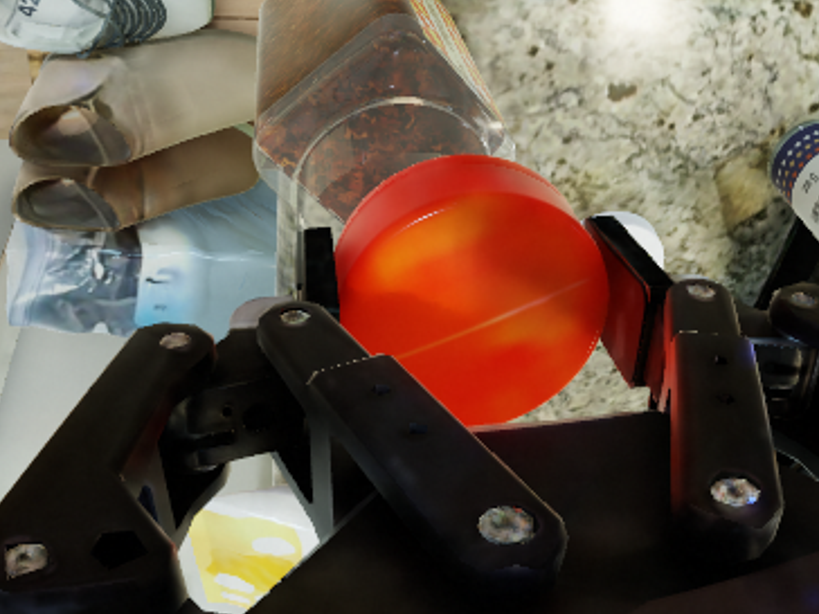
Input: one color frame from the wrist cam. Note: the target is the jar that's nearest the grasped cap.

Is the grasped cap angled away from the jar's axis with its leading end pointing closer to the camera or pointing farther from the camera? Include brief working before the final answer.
Leading end at [459, 272]
20 mm back along its center line: [477, 319]
If it were straight, that would be at [478, 337]
The difference has a component of 15.9 px closer to the camera
At about 3.38 px/mm, that's 15.9 / 3.38 = 4.7 mm
Its rear end leans asin(4.7 / 20) = 14° that way, so its leading end points farther from the camera
Answer: farther
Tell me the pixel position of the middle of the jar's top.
[406, 243]
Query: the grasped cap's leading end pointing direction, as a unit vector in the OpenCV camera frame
[-0.03, -0.37, 0.93]
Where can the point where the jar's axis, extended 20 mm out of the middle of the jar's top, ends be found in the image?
[420, 302]
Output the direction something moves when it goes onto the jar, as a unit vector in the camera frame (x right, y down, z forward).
[-0.07, -0.57, 0.82]
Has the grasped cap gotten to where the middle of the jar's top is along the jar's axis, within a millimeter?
no
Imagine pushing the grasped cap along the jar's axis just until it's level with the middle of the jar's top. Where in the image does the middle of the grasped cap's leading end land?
[446, 232]
